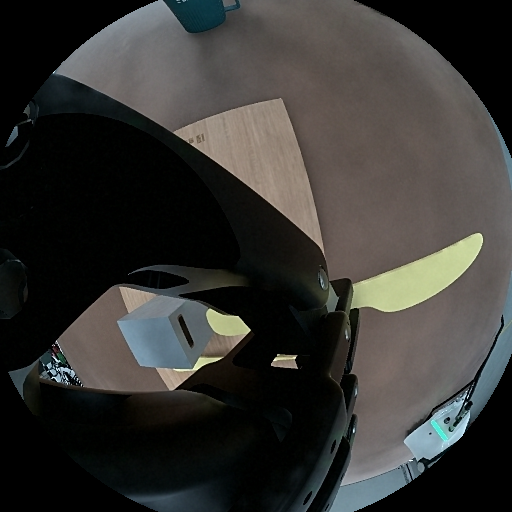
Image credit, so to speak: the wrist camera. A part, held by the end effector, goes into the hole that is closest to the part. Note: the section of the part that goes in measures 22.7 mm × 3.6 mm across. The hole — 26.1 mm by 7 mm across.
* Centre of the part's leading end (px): [209, 322]
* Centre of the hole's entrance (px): [186, 331]
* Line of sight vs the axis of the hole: 56°
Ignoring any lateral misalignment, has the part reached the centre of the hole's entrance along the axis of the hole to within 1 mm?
No
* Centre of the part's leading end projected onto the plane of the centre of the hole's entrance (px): [179, 326]
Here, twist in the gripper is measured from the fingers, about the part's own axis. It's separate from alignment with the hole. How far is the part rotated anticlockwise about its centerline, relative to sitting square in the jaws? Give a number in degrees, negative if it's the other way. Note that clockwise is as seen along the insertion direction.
2
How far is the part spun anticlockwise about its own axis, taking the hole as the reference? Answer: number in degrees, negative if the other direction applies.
1
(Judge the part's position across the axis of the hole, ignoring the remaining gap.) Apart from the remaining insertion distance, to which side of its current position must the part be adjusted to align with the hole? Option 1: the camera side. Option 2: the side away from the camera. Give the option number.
2
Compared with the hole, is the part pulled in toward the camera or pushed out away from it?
Pulled in
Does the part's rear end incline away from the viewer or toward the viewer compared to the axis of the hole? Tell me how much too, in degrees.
16° toward
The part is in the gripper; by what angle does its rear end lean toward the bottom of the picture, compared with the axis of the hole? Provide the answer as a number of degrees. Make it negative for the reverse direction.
1
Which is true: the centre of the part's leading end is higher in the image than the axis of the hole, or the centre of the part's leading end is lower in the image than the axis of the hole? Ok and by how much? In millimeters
4.8 mm higher
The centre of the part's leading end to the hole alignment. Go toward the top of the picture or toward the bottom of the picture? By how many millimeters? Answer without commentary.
4.8 mm down
